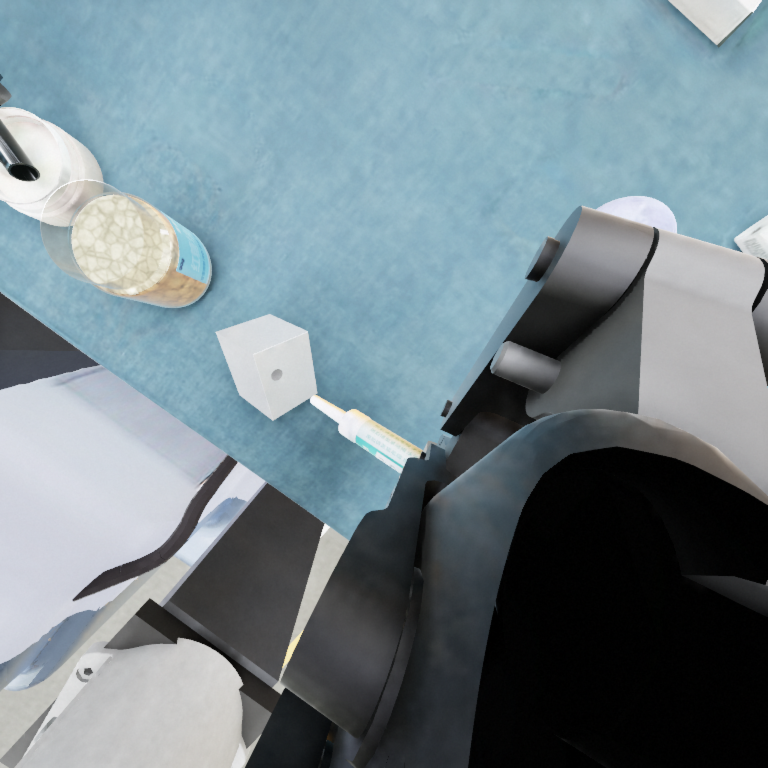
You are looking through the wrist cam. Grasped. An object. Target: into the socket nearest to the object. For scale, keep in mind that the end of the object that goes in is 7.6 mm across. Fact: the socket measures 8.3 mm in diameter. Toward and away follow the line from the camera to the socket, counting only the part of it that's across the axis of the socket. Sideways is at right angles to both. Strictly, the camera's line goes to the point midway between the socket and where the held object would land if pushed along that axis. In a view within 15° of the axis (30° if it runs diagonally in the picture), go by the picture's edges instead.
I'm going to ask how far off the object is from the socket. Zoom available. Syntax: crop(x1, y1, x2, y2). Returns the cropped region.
crop(230, 320, 340, 430)
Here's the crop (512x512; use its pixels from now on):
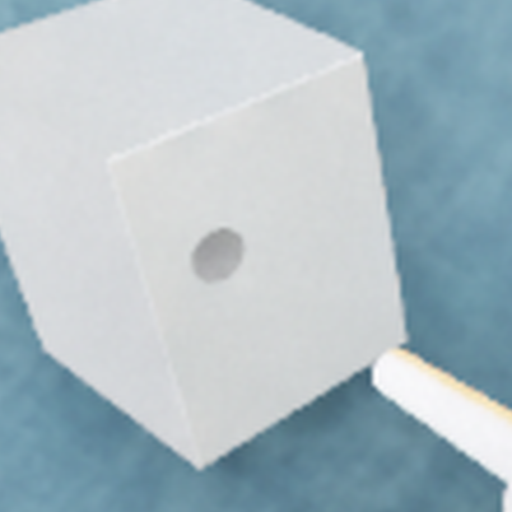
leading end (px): x=390, y=369
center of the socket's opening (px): x=218, y=255
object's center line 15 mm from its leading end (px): x=467, y=418
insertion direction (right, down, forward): [-0.79, -0.39, 0.48]
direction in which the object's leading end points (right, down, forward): [-0.78, -0.39, 0.50]
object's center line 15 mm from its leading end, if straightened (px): x=468, y=418
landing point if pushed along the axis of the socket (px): x=244, y=278
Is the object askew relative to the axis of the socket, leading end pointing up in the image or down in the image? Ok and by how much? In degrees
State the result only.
0 degrees
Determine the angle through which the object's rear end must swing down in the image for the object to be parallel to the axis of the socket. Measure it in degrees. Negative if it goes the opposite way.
0
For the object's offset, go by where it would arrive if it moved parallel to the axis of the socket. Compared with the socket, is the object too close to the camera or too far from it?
Too far
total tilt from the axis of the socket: 1 degree
